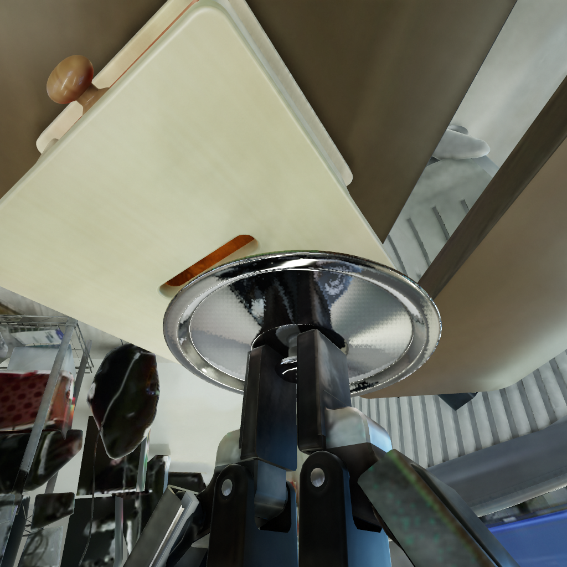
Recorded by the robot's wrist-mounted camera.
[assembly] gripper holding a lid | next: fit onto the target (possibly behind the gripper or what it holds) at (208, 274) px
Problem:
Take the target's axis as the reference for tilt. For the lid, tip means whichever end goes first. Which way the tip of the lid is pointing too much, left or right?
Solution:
It points too much to the right.
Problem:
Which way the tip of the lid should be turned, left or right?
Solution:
It should be turned to the left.
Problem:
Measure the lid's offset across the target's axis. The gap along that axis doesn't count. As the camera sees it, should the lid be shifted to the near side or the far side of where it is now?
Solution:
the far side
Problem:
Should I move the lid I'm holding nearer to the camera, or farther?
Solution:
I should move it farther.
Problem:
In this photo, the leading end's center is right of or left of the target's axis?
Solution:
right
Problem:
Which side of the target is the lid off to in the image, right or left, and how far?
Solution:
Right, 31.9 mm
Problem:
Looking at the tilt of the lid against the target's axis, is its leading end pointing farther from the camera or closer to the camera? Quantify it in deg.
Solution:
0°
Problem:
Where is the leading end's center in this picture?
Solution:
[290, 340]
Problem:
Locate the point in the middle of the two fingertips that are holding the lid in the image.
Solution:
[296, 351]
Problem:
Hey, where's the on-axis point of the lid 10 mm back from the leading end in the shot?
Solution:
[289, 364]
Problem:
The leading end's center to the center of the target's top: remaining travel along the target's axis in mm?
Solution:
48.0 mm
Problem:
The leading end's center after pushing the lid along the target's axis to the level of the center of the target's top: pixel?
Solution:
[275, 252]
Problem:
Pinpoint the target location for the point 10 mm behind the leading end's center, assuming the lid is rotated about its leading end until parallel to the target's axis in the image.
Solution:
[294, 364]
